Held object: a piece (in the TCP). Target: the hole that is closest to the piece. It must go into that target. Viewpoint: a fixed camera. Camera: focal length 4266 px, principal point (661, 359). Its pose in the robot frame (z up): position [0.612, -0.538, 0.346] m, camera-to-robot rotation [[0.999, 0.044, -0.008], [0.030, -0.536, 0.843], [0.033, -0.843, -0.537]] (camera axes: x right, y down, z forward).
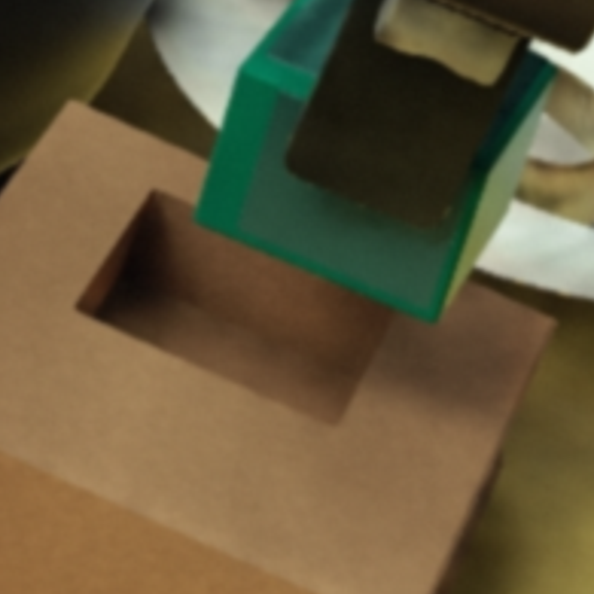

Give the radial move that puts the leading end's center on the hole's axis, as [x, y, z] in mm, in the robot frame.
[-8.8, -0.3, 3.2]
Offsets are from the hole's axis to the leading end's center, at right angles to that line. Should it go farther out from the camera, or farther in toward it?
Farther in toward the camera, 1.3 mm.
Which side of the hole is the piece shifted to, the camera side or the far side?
The far side, 1.3 mm.
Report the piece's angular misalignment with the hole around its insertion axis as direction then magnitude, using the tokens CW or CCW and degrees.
CW 3
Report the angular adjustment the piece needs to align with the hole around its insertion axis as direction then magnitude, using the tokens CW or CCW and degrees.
CCW 3
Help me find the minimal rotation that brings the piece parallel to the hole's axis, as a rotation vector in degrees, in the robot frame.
[-1, 4, 0]
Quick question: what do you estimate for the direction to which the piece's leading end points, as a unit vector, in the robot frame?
[-0.27, 0.01, -0.96]
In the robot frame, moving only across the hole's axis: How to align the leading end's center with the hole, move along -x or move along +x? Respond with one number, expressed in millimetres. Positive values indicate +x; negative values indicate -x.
-8.8
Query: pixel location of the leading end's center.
(352, 219)
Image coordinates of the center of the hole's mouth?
(242, 304)
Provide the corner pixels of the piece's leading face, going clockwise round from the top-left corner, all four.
(274, 115), (507, 215), (434, 328), (189, 223)
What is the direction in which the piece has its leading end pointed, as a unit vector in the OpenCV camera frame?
[-0.30, 0.79, 0.53]
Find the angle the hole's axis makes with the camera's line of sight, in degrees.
58
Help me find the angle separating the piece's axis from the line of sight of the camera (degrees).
58
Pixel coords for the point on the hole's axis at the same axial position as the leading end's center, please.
(286, 197)
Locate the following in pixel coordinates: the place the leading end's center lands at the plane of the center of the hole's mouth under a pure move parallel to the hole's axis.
(307, 325)
